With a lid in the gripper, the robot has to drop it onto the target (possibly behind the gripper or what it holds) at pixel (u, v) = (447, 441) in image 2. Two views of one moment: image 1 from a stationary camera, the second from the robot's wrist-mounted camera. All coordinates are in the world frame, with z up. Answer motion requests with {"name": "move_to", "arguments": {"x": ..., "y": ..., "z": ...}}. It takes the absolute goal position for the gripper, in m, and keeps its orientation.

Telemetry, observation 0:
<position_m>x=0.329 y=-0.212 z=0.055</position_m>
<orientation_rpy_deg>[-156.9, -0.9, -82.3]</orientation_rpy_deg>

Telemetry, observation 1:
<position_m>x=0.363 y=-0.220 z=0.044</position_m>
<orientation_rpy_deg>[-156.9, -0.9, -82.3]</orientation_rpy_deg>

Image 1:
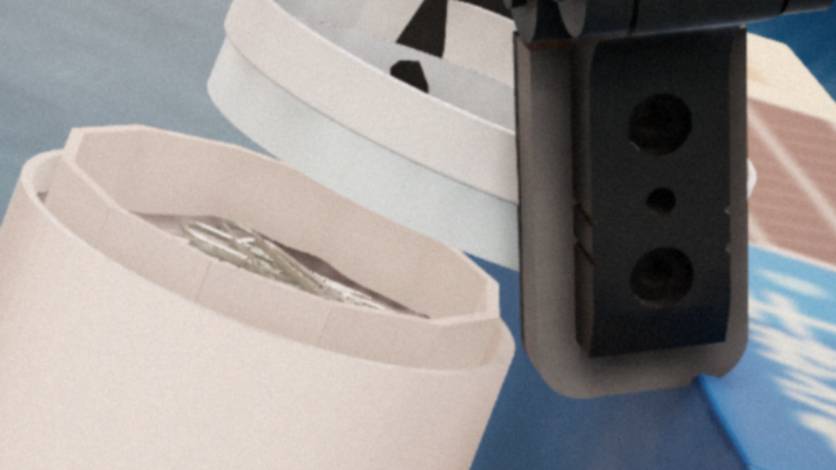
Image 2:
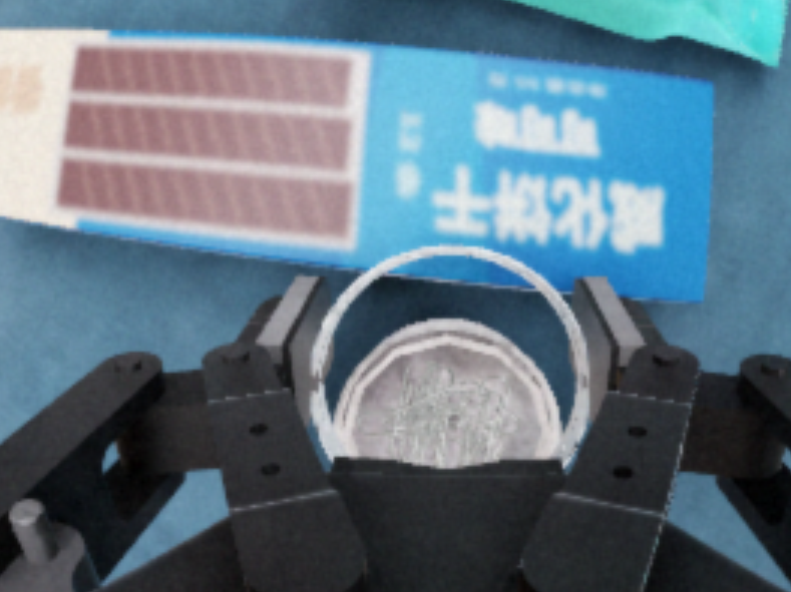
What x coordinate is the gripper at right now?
0.363 m
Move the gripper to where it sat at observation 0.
{"name": "move_to", "arguments": {"x": 0.329, "y": -0.212, "z": 0.055}}
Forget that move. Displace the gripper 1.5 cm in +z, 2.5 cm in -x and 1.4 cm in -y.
{"name": "move_to", "arguments": {"x": 0.338, "y": -0.234, "z": 0.059}}
